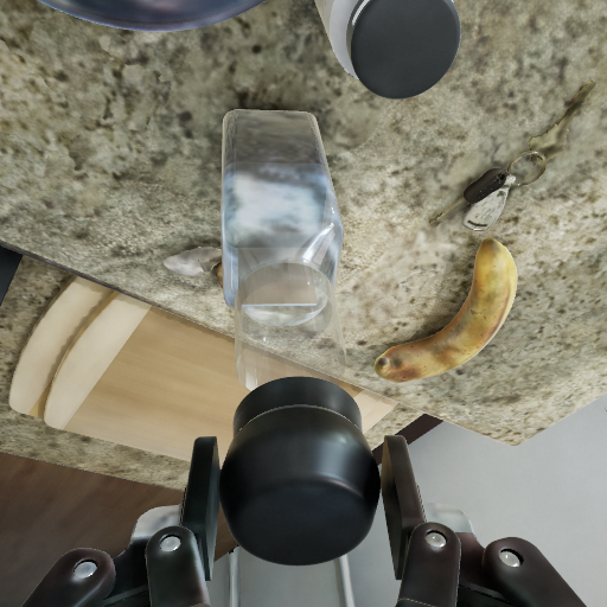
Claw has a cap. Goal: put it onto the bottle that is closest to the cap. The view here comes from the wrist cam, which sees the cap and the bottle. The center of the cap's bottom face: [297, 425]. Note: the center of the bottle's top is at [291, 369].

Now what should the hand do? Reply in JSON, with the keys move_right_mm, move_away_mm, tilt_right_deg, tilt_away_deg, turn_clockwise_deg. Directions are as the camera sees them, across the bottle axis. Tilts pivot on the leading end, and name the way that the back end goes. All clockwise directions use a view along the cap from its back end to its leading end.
{"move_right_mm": 0.1, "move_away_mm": -5.4, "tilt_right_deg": 3, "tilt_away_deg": 13, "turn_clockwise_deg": 0}
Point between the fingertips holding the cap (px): [299, 451]
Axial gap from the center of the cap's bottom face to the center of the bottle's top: 21.9 mm
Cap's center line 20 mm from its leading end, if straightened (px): [302, 475]
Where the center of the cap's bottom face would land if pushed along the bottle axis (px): [292, 378]
